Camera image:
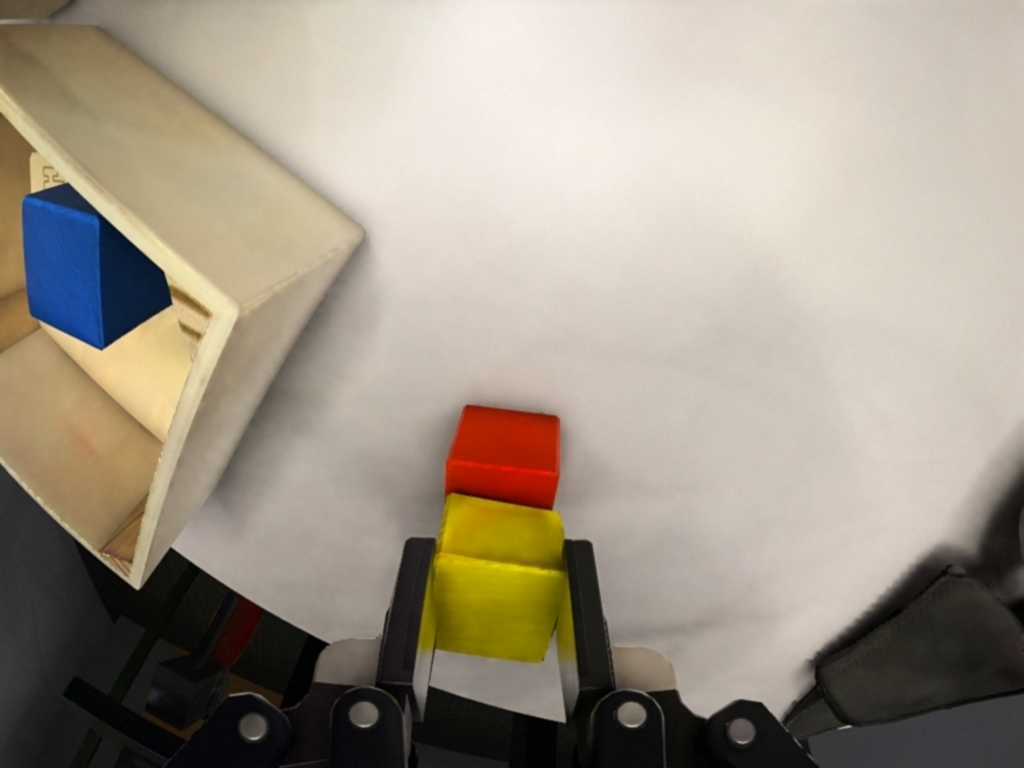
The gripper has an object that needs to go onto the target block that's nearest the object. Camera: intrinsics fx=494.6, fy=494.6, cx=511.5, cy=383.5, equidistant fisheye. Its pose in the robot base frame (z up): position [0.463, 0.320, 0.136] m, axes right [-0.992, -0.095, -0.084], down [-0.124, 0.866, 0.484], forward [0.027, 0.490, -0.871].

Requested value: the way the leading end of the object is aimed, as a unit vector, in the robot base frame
[0.08, 0.23, -0.97]
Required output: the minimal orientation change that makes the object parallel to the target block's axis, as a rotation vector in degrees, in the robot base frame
[-14, 5, 0]
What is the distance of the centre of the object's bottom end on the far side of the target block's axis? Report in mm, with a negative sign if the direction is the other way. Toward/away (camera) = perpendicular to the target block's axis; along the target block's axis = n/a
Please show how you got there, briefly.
Leading end at [494, 547], target block at [497, 509]
Gap along the axis ≈ 5.6 mm
Pushed straight on, it lands at [496, 532]
Its miss has a component of 23.3 px further from the camera
Scale that way ≈ 2.53 px/mm
Offset = 23.3 / 2.53 = 9.2 mm
Answer: 9.2
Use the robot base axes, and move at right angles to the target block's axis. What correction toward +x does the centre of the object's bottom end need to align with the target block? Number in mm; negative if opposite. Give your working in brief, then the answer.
Move to the right ≈ -0.7 mm, along [-1.00, 0.03, 0.00]
Move further from the camera ≈ -9.2 mm, along [0.03, 1.00, 0.00]
x: -0.7 × -1.0 + -9.2 × 0.03 = 0.4 mm
Answer: 0.4
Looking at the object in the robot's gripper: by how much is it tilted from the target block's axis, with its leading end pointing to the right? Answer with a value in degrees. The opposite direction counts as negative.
-4
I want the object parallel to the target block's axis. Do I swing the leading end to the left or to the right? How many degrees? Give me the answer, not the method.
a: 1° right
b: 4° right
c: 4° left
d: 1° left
b
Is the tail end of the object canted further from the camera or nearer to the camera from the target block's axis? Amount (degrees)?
nearer, 14°
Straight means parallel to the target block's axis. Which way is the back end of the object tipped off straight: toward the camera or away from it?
The back end is tipped toward the camera.
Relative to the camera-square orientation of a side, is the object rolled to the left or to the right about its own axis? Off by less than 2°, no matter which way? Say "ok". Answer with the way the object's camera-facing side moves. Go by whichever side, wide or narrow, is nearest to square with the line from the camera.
right
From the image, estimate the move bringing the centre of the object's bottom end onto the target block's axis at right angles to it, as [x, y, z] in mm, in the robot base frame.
[0.4, -9.2, 0.0]
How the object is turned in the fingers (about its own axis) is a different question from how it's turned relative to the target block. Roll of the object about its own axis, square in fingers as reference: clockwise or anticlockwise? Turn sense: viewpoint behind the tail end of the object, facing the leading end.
clockwise
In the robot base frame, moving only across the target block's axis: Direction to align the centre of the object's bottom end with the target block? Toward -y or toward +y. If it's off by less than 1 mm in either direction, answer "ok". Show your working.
Move to the right ≈ -0.7 mm, along [-1.00, 0.03, 0.00]
Move further from the camera ≈ -9.2 mm, along [0.03, 1.00, 0.00]
y: -0.7 × 0.03 + -9.2 × 1.0 = -9.2 mm
Answer: -y
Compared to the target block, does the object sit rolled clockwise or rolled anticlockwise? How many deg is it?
clockwise, 6°
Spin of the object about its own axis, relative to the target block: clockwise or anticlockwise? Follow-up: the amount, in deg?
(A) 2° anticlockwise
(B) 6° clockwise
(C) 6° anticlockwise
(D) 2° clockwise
B
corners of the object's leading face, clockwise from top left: [448, 490], [562, 510], [535, 595], [432, 579]
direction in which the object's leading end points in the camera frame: [-0.02, -0.28, 0.96]
